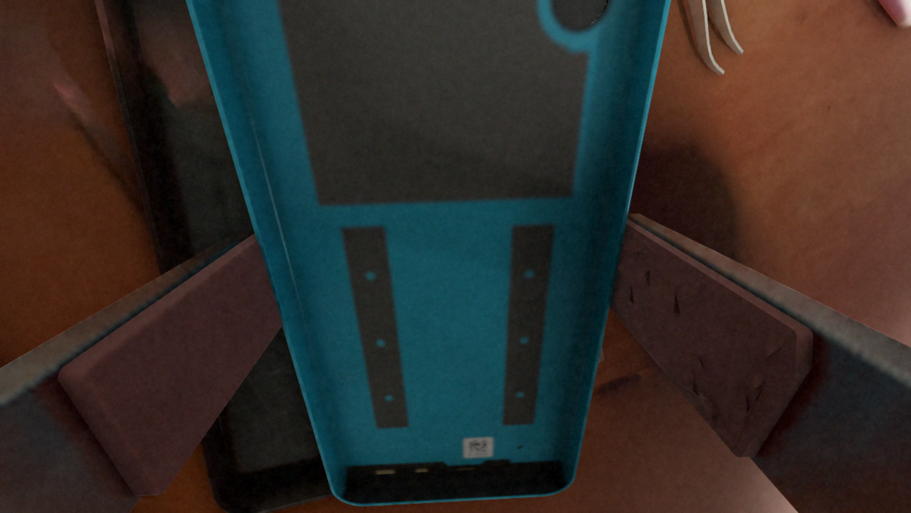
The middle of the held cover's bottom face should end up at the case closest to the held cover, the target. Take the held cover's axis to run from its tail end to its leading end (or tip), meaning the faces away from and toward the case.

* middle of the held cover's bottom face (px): [445, 262]
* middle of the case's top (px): [320, 255]
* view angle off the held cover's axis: 26 degrees
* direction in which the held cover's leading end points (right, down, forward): [-0.04, -0.42, 0.90]
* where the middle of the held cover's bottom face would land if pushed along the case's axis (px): [424, 244]
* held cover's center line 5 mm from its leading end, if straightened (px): [450, 267]
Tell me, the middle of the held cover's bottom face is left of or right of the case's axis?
right
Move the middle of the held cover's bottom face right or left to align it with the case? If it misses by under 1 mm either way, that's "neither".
left
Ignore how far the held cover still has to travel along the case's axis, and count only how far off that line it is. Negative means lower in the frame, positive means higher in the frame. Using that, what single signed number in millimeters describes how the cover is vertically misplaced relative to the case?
+1.8 mm
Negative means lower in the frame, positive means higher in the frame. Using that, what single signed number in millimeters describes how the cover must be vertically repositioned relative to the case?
-1.8 mm
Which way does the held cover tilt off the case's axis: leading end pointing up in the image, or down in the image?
up
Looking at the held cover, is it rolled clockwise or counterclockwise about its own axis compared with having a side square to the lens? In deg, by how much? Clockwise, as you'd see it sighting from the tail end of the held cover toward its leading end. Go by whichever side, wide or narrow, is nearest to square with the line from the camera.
counterclockwise, 1 degree
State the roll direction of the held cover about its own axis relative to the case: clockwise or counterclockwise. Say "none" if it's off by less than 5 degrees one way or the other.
none
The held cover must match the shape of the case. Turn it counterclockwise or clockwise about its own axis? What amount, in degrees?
clockwise, 1 degree
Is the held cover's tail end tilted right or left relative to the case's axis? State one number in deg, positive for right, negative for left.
-13
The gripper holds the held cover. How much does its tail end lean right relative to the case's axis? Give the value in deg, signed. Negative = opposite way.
-13
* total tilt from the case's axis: 19 degrees
